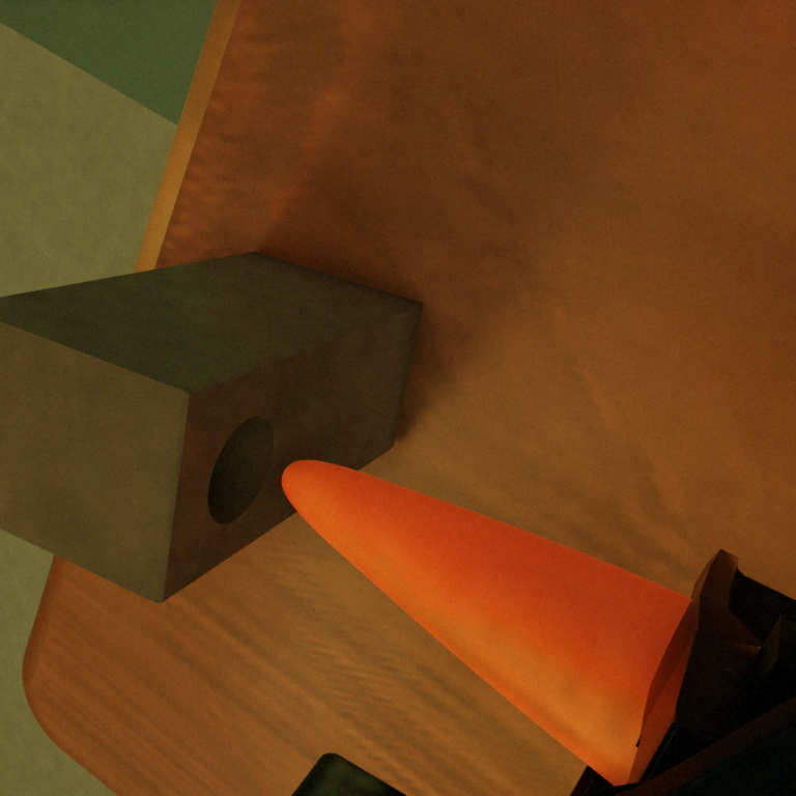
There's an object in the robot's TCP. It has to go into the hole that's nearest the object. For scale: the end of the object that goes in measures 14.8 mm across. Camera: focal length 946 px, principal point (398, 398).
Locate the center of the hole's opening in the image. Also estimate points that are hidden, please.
(242, 469)
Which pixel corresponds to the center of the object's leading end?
(285, 471)
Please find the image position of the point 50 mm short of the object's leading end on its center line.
(564, 636)
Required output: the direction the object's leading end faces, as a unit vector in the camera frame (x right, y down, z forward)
[-0.83, -0.45, 0.33]
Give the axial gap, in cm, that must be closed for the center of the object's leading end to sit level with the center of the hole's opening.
0.7 cm
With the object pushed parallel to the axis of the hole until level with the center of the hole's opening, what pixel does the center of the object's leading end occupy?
(248, 456)
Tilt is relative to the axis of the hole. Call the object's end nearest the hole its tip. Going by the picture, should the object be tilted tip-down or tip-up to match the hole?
tip-down
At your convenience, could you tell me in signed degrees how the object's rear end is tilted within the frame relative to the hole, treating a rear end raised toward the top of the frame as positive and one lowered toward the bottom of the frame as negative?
-8°
